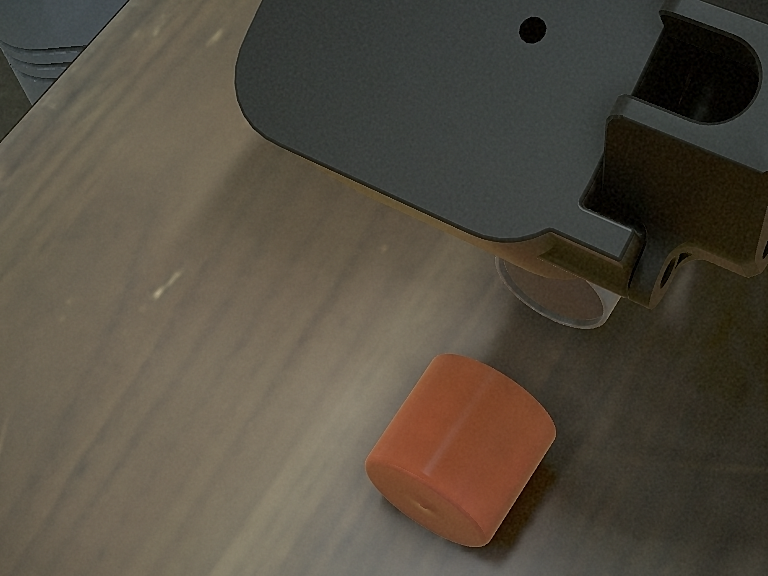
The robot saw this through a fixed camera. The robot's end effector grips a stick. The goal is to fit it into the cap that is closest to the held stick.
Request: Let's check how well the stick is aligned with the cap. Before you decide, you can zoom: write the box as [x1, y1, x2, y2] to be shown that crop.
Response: [340, 200, 650, 510]
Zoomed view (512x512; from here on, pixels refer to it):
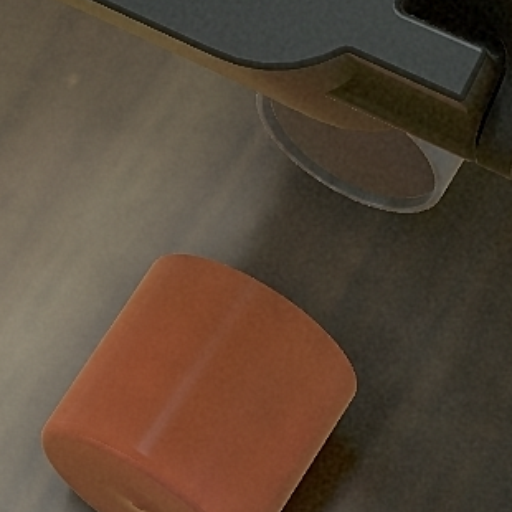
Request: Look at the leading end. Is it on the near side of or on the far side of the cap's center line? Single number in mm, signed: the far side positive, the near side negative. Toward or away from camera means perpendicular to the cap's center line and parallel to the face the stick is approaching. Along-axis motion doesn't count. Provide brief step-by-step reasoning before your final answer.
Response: Leading end at (347, 145), cap at (252, 329)
Gap along the axis ≈ 23.1 mm
Pushed straight in, it lands at (245, 299)
Its miss has a component of 20.9 px to the near side
Scale that way ≈ 3.22 px/mm
Offset = 20.9 / 3.22 = 6.5 mm
=> -6.5
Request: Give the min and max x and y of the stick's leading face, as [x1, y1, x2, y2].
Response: [255, 74, 442, 213]
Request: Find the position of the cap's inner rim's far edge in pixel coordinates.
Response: (231, 361)
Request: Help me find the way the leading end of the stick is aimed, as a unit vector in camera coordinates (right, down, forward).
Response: [-0.53, 0.75, -0.38]
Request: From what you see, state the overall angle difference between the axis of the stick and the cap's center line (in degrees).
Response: 1 degree
